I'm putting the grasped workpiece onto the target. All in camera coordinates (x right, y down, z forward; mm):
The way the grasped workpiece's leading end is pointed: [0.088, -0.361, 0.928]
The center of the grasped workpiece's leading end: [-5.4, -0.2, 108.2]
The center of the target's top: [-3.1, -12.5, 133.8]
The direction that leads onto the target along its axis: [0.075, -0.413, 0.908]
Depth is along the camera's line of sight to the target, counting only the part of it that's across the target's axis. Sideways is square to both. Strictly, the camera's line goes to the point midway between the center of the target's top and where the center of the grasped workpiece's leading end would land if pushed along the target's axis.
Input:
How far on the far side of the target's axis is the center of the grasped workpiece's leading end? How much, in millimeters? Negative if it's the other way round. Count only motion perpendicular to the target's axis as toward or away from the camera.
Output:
1
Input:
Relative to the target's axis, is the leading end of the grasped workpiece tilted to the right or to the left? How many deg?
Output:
2° right
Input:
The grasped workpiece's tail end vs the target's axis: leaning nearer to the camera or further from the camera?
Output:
Nearer
